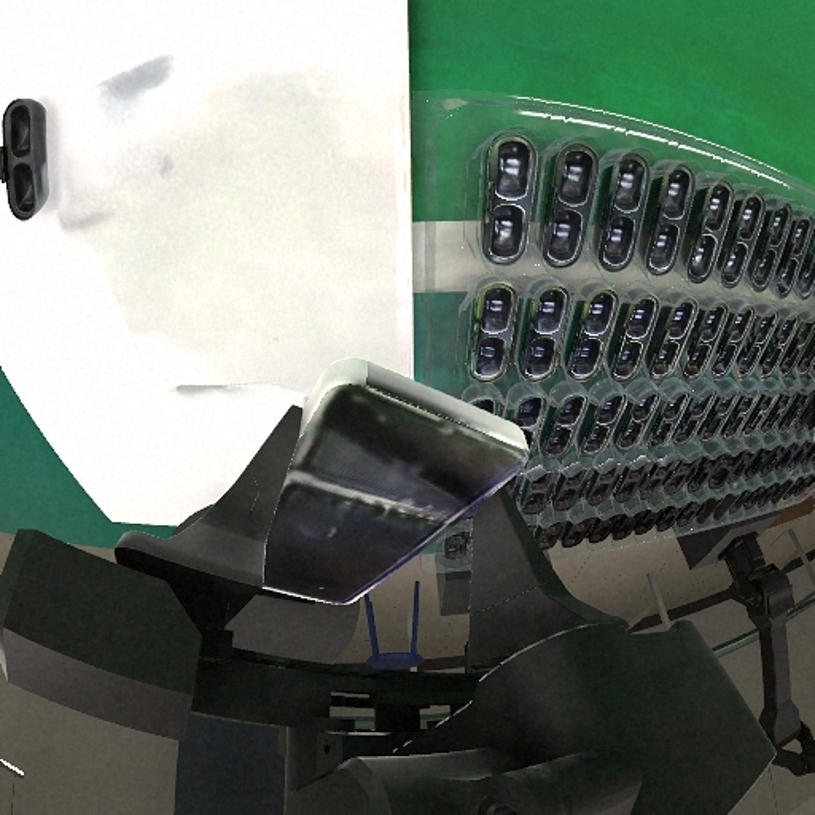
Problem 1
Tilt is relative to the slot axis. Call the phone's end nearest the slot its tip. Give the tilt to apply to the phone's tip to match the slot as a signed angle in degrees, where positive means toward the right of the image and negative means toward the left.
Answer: +7.4°
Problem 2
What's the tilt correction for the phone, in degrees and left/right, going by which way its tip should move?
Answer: 7.4° right
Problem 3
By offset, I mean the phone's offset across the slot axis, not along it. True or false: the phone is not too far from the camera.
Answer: True
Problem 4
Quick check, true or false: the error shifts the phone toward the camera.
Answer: True
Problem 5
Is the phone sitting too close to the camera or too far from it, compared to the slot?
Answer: Too close
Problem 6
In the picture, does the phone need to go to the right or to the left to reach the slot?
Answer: It needs to go to the left.
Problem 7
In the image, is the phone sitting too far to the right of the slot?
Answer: Yes
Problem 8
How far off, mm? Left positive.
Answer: -18 mm
